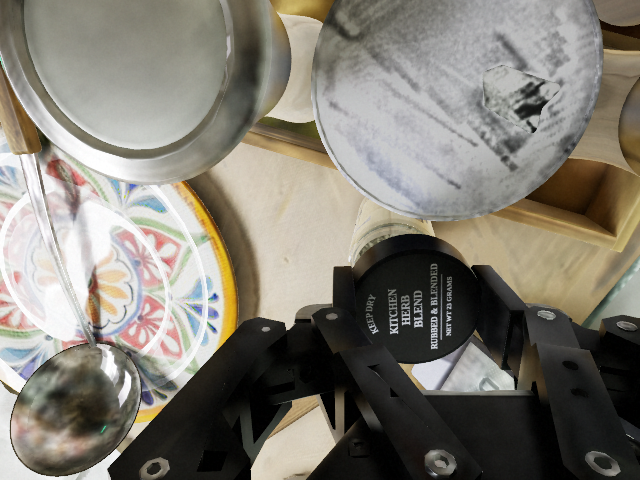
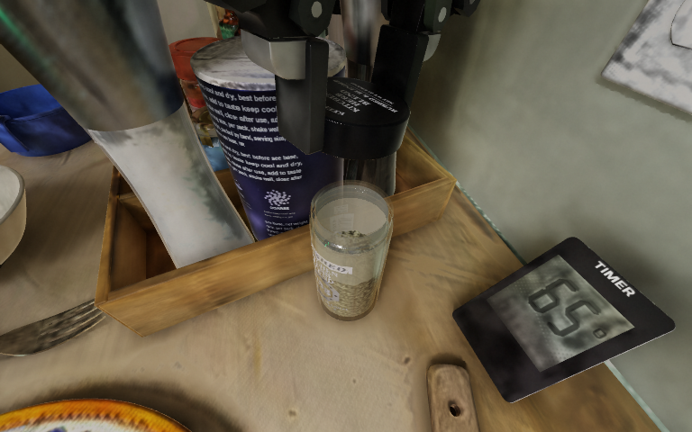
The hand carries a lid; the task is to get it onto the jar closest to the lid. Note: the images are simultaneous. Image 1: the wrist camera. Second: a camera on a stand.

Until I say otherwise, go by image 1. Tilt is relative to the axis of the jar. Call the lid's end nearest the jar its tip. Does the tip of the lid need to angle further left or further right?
Further right

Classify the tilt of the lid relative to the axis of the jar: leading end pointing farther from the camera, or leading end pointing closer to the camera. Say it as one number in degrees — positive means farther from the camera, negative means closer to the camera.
-4

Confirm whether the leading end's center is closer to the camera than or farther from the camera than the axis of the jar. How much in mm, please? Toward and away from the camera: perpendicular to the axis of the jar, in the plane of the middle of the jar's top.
closer, 9.1 mm

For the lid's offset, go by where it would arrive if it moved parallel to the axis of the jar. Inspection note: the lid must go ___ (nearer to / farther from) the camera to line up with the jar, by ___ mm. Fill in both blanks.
Farther from, 9.1 mm
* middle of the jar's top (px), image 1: [394, 273]
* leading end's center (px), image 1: [408, 291]
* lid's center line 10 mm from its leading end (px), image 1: [413, 304]
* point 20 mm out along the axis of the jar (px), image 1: [394, 291]
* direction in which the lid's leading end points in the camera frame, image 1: [0.02, -0.39, 0.92]
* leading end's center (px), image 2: [348, 129]
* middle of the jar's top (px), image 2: [352, 206]
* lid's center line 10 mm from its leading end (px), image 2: [352, 107]
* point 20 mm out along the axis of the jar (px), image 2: [353, 176]
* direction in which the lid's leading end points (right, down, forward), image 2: [-0.15, 0.70, 0.70]
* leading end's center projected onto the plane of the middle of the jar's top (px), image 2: [346, 192]
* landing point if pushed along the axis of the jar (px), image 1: [405, 255]

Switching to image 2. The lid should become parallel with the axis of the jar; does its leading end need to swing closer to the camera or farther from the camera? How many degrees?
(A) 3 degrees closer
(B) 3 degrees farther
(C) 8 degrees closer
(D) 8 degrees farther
B

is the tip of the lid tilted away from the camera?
no
